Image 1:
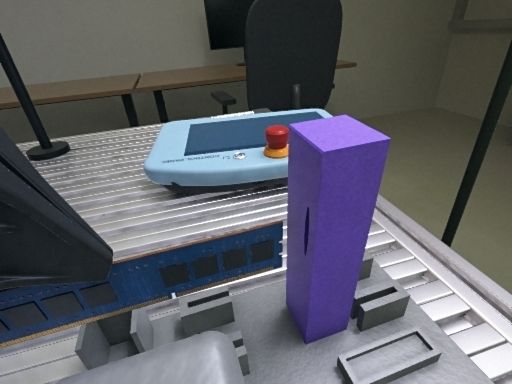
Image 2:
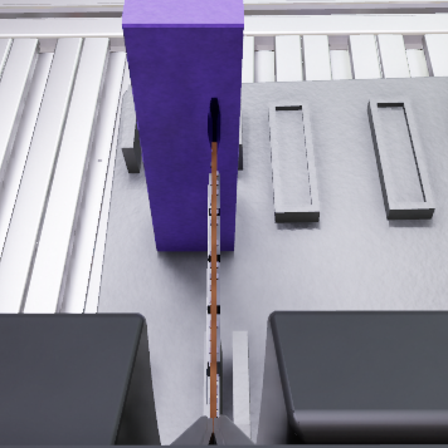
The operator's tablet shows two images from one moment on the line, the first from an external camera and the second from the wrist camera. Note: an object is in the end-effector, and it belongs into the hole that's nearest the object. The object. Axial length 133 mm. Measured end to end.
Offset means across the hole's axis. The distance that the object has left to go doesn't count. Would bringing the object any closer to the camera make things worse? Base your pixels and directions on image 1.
No
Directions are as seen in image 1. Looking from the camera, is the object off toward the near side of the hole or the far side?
Far side
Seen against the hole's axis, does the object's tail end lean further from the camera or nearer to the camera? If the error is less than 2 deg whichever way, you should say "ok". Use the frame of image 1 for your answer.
ok
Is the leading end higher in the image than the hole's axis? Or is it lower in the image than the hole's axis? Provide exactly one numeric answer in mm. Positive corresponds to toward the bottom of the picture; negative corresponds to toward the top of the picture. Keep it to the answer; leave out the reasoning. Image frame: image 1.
3
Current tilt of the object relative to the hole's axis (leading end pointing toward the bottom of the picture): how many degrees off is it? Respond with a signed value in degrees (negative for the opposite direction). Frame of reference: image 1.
0.4
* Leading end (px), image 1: (282, 245)
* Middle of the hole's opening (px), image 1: (306, 232)
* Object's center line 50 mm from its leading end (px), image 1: (178, 272)
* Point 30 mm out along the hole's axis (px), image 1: (248, 248)
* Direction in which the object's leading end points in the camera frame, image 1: [0.95, -0.20, 0.23]
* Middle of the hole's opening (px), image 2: (214, 127)
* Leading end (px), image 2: (214, 170)
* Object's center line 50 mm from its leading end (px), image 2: (214, 341)
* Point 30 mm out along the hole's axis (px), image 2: (214, 215)
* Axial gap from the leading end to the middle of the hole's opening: 13 mm
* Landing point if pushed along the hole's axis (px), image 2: (214, 134)
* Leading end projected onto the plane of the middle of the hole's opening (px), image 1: (306, 238)
